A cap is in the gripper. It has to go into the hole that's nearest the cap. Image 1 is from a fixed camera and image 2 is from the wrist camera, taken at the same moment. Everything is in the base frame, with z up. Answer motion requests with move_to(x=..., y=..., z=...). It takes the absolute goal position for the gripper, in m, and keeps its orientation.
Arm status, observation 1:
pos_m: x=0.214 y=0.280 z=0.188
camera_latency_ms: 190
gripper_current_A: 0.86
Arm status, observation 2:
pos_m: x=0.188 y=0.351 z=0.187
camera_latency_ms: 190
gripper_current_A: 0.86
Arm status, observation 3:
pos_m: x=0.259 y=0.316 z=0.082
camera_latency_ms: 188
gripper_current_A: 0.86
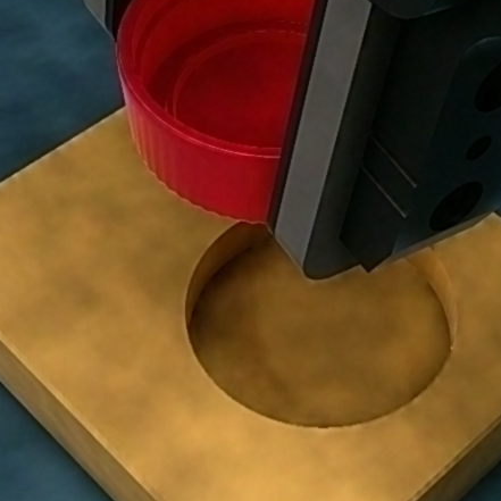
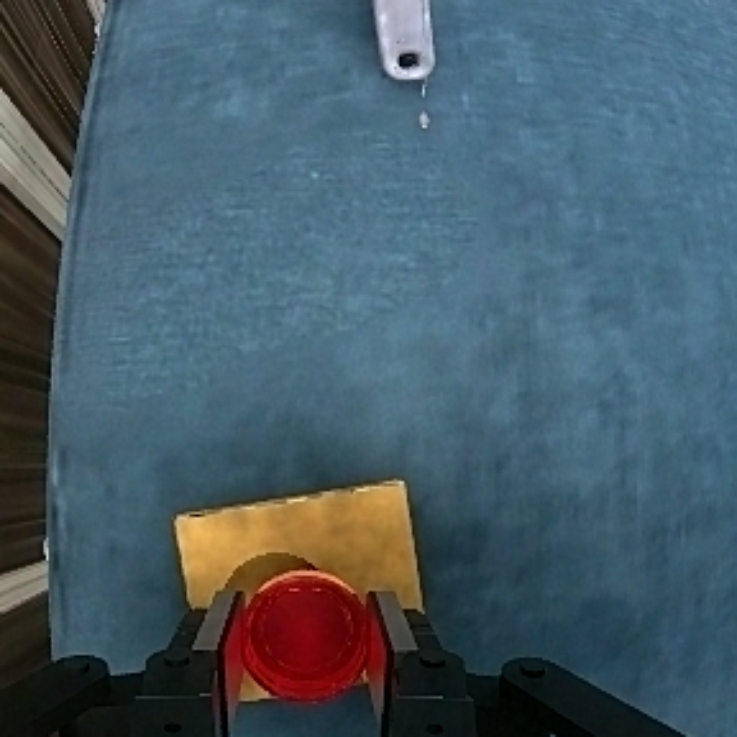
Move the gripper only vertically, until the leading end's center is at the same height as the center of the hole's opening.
move_to(x=0.259, y=0.316, z=0.052)

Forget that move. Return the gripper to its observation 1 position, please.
move_to(x=0.214, y=0.280, z=0.188)

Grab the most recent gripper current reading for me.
0.86 A
